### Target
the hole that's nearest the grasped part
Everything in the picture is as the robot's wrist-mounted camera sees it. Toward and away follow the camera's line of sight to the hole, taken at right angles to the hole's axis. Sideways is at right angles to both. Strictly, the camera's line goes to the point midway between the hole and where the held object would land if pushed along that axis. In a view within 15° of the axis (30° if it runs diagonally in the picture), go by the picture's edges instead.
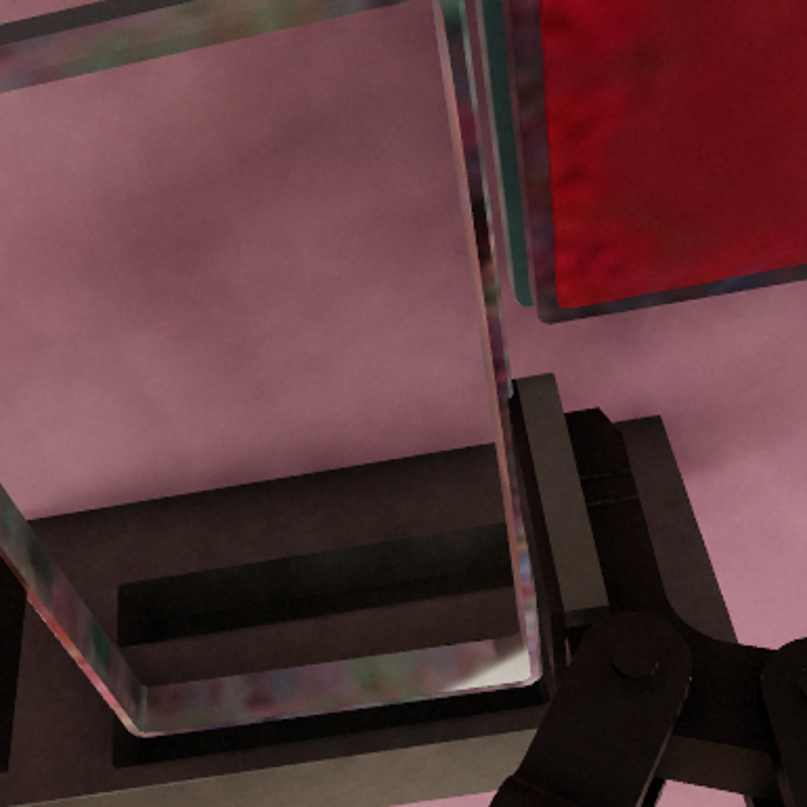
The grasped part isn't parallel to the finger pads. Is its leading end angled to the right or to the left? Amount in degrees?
2° left

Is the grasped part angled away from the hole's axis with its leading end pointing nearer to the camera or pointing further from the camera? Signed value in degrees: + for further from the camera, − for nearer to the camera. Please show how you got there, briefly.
Leading end at [332, 691]
50 mm back along its center line: [277, 522]
If it were straight, that would be at [277, 545]
The difference has a component of 21.8 px further from the camera
At about 5.39 px/mm, that's 21.8 / 5.39 = 4.0 mm
Its rear end leans asin(4.0 / 50) = 5° that way, so its leading end points nearer to the camera
So: -5

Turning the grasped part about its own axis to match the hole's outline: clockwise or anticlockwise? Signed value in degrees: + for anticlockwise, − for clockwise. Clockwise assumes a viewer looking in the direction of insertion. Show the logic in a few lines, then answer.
Across its leading end, its midline runs from [136, 717] to [535, 663]
Matched to the hole, that would run from [136, 720] to [534, 660]
So it's rolled about 1° clockwise
So: 1
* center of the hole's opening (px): [324, 699]
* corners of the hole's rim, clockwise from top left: [113, 695], [534, 630], [550, 703], [110, 769]
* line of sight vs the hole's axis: 27°
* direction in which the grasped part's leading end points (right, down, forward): [0.16, 0.64, 0.75]
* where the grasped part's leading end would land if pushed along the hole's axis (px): [335, 697]
